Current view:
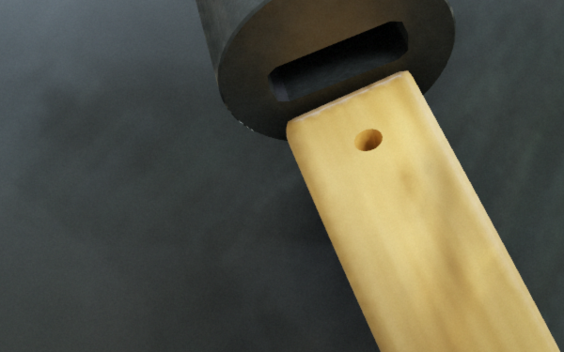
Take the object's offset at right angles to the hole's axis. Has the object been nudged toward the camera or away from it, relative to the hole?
Away from it
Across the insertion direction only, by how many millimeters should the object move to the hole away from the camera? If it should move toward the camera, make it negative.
-8.7 mm
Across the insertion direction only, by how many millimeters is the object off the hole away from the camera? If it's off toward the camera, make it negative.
+8.7 mm
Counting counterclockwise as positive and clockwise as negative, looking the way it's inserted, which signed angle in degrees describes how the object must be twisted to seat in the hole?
2°
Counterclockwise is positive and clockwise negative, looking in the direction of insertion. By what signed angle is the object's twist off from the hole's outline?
-2°
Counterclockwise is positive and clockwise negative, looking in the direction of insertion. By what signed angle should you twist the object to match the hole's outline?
+2°
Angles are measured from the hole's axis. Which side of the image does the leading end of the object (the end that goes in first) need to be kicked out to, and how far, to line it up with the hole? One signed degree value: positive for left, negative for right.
-4°
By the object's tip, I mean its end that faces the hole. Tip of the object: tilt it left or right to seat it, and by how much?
Right by 4°
